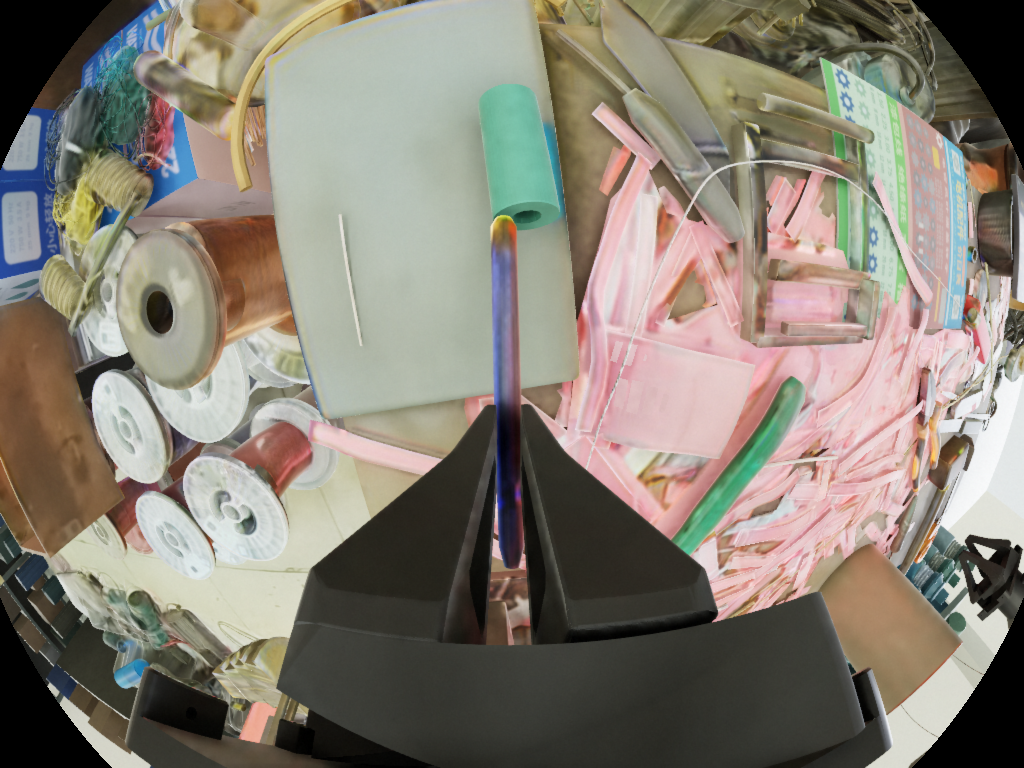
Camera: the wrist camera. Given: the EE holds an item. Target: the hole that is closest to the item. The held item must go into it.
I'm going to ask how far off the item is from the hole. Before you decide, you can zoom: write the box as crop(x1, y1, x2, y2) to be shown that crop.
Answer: crop(450, 180, 600, 330)
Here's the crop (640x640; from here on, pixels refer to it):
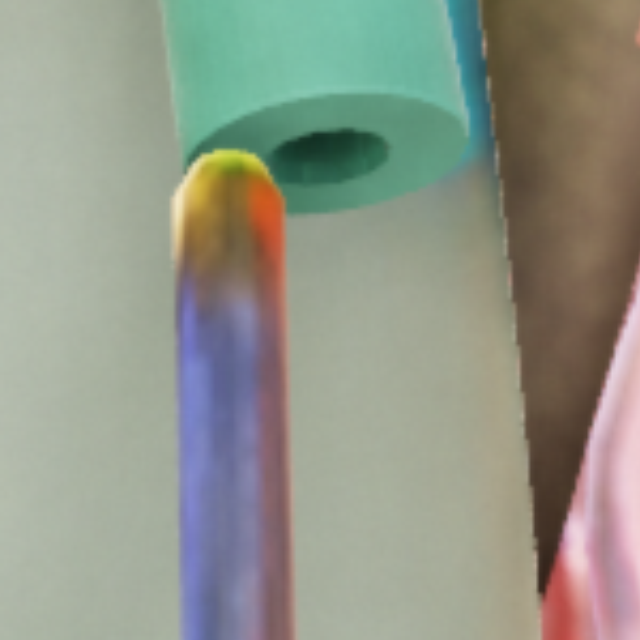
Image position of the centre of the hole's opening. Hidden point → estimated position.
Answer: (327, 158)
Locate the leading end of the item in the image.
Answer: (227, 164)
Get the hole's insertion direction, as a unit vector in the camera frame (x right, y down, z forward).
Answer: [-0.12, -0.99, 0.01]
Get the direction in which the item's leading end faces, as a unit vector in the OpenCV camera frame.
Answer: [-0.02, -1.00, 0.00]
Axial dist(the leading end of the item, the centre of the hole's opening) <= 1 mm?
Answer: yes
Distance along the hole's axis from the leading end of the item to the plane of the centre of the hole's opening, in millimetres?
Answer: 1 mm
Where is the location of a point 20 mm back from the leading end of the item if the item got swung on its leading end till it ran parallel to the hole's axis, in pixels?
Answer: (259, 407)
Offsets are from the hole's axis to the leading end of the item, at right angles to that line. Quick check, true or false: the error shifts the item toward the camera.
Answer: True
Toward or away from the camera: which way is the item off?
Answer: Toward the camera
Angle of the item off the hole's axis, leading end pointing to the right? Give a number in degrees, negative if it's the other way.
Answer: 6
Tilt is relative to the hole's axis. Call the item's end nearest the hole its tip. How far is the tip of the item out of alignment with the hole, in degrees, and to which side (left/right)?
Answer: 6 degrees, right
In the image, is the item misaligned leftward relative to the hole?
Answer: Yes
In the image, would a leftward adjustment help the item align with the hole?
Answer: No
